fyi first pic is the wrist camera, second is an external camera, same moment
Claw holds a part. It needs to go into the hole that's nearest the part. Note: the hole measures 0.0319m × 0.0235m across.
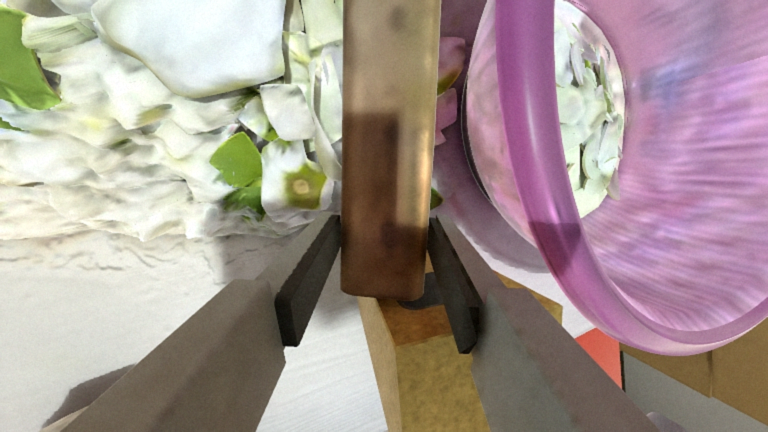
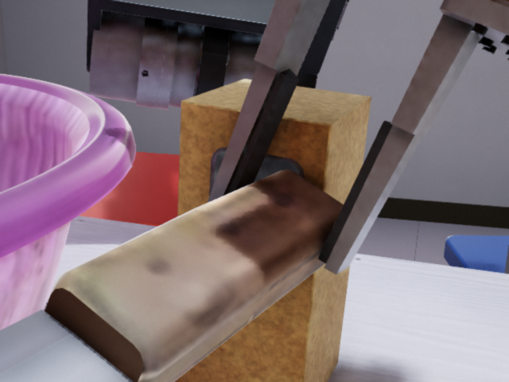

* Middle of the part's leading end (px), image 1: (383, 285)
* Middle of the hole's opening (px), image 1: (435, 286)
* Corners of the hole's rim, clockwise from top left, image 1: (389, 281), (455, 268), (490, 291), (407, 310)
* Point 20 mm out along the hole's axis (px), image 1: (432, 237)
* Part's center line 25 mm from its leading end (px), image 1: (385, 224)
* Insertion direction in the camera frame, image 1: [0.09, 0.98, 0.16]
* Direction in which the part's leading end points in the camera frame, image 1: [-0.03, 0.99, 0.16]
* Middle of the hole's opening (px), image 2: (255, 188)
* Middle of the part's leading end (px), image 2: (306, 214)
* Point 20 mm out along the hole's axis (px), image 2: (232, 205)
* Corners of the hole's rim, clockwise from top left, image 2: (215, 148), (301, 163), (295, 228), (212, 210)
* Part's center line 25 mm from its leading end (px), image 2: (273, 235)
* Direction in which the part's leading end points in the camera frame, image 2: [0.47, -0.22, 0.85]
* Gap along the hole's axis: 1.8 mm
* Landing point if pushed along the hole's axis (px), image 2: (308, 213)
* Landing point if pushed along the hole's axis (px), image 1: (383, 289)
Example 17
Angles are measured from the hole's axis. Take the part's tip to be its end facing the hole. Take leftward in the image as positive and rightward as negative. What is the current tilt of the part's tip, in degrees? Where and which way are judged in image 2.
-6.3°
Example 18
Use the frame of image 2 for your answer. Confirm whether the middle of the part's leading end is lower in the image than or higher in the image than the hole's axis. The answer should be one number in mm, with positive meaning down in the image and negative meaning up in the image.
6.7
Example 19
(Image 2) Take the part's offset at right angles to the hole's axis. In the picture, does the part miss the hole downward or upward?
It misses downward in the picture.
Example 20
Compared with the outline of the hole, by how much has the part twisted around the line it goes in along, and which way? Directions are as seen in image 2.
Clockwise, 21.6°.
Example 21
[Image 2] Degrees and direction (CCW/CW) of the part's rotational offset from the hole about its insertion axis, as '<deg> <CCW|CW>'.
21.6 CW
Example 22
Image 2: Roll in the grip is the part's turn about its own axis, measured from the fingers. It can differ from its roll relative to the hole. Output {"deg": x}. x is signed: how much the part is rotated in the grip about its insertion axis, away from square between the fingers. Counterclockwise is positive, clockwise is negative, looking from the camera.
{"deg": -6.7}
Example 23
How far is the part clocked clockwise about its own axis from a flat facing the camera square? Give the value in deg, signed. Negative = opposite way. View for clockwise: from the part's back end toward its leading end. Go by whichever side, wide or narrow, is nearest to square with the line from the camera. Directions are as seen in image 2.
-26.4
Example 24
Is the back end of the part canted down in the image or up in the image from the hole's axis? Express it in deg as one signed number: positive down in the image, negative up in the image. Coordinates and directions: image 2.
-2.5
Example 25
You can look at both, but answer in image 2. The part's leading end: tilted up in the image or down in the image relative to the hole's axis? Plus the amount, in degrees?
2.5° down
